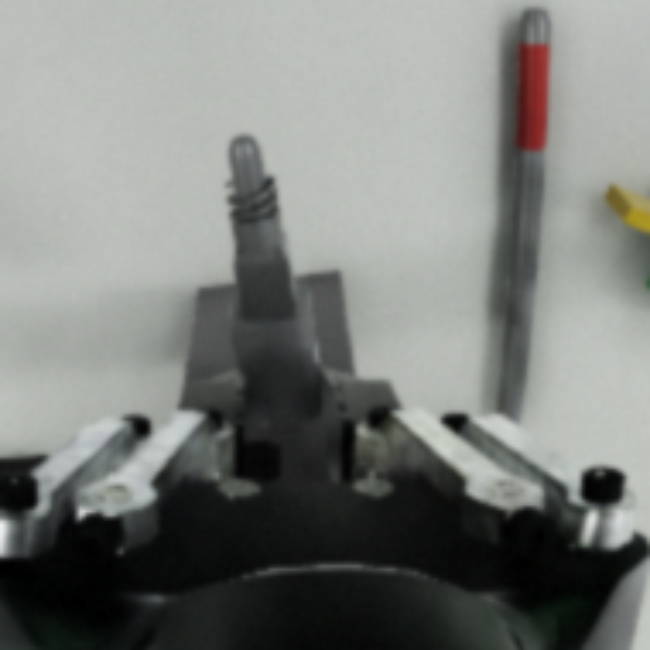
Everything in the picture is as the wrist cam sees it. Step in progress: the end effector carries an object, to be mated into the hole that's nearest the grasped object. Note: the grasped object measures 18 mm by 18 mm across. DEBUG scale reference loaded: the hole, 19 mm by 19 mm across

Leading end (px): [285, 402]
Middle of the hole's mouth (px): [241, 465]
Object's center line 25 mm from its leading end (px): [272, 317]
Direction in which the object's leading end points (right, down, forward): [0.18, 0.91, 0.38]
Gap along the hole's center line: 12.5 mm
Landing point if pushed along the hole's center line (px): [291, 442]

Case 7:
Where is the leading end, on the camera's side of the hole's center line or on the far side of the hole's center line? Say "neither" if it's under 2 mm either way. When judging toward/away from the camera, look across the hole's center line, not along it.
Far side

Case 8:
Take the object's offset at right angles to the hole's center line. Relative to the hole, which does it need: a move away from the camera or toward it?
toward

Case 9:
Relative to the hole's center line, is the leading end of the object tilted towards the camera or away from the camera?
Away

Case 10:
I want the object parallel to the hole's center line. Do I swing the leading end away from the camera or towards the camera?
Towards

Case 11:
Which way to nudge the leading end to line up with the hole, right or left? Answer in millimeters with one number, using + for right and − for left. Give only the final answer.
-13.0

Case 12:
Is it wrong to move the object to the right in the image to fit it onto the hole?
Yes
